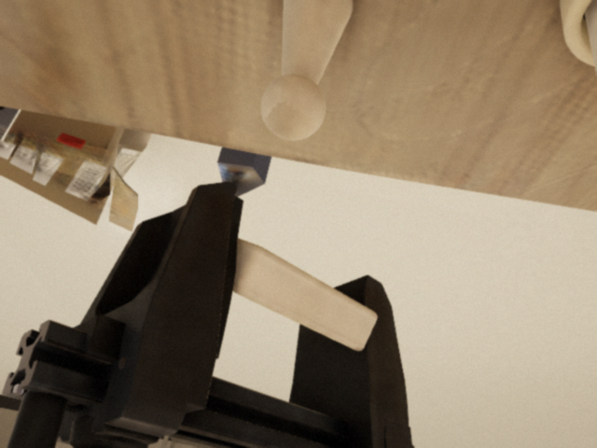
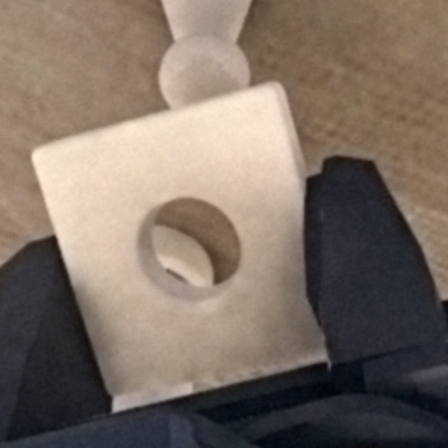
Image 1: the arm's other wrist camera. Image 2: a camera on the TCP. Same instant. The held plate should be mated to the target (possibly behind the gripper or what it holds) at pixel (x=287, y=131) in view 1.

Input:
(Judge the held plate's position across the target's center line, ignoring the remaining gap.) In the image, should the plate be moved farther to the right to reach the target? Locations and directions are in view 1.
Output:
No

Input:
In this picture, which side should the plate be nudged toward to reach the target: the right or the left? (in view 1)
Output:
It should be nudged toward the left.

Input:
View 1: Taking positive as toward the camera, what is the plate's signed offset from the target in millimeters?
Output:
+1.5 mm

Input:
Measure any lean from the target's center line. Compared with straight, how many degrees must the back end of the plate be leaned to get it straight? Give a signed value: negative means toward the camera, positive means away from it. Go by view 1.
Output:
-23.0°

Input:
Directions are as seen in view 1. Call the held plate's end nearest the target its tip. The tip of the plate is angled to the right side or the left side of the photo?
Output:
It is angled to the right side.

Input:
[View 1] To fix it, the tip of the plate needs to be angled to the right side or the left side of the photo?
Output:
It needs to be angled to the left side.

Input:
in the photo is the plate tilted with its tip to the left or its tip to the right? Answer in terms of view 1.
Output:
right
